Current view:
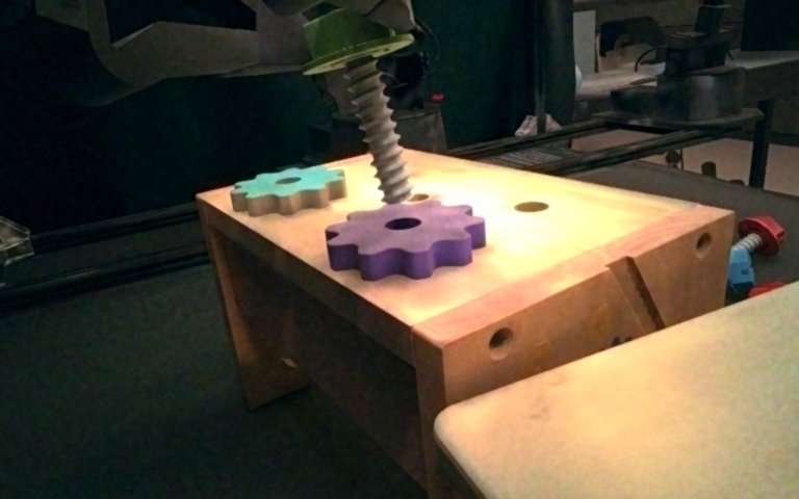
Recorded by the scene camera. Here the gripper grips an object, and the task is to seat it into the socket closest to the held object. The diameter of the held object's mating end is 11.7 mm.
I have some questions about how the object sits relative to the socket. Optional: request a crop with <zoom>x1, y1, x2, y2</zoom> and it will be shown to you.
<zoom>320, 100, 500, 280</zoom>
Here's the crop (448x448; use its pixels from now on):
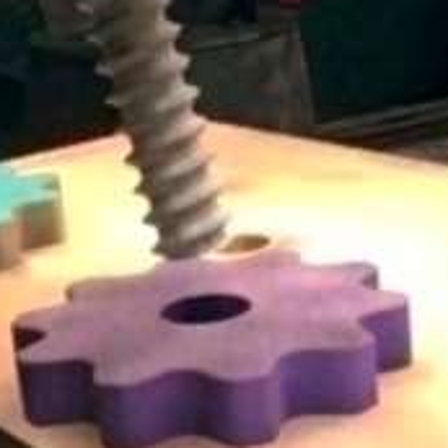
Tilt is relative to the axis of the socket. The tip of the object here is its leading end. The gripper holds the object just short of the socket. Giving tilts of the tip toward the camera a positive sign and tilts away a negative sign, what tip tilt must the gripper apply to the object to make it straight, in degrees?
-7°
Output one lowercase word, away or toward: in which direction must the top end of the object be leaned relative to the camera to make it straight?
toward
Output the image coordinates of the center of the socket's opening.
[205, 308]
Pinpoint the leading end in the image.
[195, 252]
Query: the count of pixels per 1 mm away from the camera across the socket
2.4
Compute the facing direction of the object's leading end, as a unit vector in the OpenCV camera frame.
[0.28, 0.93, 0.24]
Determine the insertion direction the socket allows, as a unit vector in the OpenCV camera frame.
[0.10, 0.93, 0.36]
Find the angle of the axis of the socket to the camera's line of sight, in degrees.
72 degrees
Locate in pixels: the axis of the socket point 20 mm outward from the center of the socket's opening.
[189, 159]
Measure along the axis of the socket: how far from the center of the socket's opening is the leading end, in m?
0.0079 m
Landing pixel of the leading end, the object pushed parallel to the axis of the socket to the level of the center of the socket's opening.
[201, 309]
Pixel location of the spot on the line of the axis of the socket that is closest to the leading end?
[199, 251]
